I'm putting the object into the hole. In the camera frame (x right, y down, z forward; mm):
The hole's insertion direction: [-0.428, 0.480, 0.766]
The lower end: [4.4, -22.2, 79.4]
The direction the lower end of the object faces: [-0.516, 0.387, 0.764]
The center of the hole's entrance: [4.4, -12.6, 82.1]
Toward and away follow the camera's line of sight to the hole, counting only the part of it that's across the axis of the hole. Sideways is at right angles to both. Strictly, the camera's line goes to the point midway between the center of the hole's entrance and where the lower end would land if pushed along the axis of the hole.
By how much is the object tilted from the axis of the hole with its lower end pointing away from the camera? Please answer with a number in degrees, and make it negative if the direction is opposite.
1
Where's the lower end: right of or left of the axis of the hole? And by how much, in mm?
left, 6 mm
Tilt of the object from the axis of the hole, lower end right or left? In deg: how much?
left, 7°
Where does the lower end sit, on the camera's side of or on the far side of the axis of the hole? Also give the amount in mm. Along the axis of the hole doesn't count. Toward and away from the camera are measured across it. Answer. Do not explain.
far side, 5 mm
